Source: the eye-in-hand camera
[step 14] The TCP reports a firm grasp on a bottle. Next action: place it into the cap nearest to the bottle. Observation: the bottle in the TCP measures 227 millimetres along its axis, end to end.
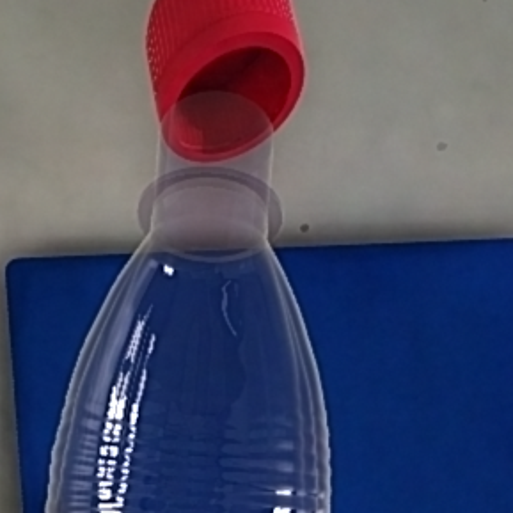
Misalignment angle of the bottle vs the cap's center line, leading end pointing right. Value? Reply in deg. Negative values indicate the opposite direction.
16
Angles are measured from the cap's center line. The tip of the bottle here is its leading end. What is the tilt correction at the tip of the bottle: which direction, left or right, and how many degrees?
Left, 16°
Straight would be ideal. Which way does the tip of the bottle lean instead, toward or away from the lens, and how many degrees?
Away from the lens, 5°
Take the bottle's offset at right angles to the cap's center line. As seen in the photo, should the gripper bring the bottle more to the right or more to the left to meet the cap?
It should bring it more to the right.
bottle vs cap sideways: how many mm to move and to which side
4.6 mm, right
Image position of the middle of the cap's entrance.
[230, 107]
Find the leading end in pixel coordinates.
[215, 142]
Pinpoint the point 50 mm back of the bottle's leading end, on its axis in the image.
[197, 373]
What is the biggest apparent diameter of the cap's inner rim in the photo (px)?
133 px
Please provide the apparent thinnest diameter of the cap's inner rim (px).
89 px
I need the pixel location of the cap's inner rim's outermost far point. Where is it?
[238, 148]
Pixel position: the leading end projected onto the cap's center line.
[236, 136]
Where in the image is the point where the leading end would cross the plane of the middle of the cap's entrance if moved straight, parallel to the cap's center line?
[209, 113]
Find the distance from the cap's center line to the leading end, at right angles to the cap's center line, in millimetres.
4.7 mm
